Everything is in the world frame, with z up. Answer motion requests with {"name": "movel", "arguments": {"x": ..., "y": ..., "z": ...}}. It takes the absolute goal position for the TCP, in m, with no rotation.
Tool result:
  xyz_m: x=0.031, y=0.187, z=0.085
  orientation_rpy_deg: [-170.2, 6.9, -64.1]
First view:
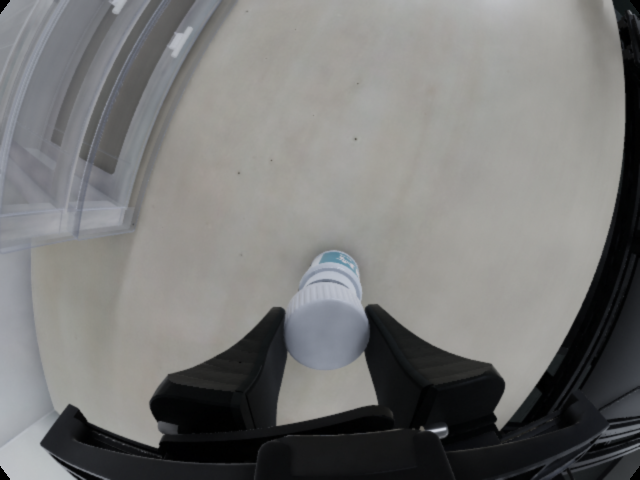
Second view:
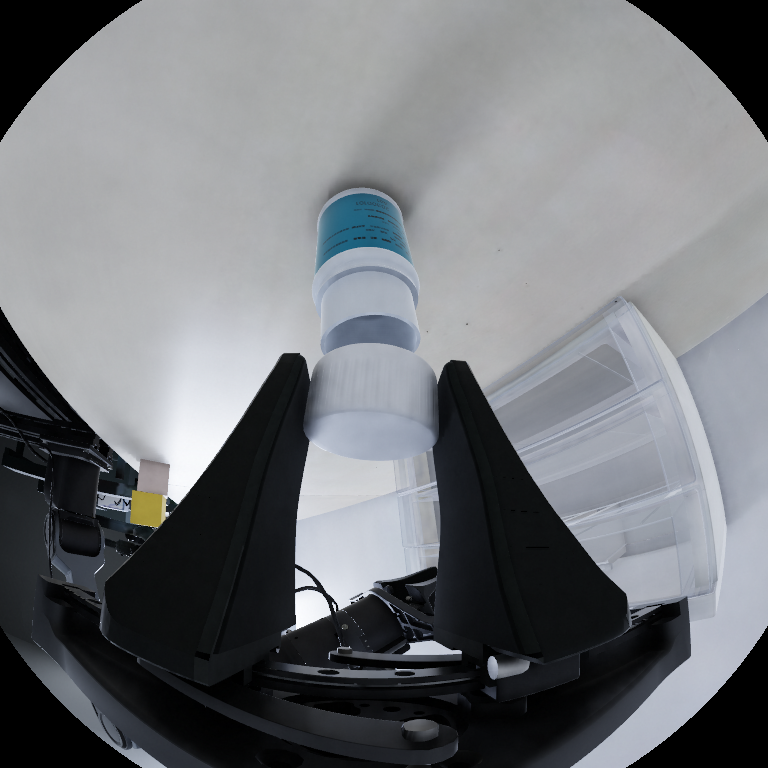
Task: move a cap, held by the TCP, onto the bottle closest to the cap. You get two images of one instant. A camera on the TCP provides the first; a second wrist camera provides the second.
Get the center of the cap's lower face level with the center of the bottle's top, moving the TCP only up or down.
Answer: {"name": "movel", "arguments": {"x": 0.031, "y": 0.187, "z": 0.072}}
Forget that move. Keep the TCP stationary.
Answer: {"name": "movel", "arguments": {"x": 0.031, "y": 0.187, "z": 0.085}}
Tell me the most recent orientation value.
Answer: [-170.2, 6.9, -64.1]
